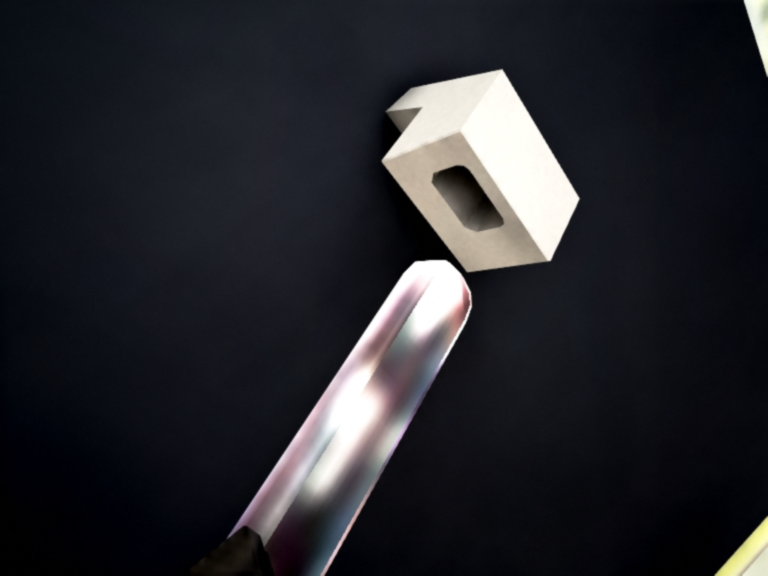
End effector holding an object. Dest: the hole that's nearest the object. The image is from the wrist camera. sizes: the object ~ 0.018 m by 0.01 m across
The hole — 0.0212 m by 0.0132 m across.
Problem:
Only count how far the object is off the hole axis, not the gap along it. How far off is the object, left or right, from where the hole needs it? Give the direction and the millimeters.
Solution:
5.7 mm right

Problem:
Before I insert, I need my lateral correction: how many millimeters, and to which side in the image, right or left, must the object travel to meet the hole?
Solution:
5.7 mm, left

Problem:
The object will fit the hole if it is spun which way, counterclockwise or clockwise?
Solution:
counterclockwise

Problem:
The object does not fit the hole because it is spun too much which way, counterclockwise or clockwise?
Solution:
clockwise

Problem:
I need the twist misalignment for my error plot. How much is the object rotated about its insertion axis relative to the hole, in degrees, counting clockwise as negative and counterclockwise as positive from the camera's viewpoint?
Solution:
-3°
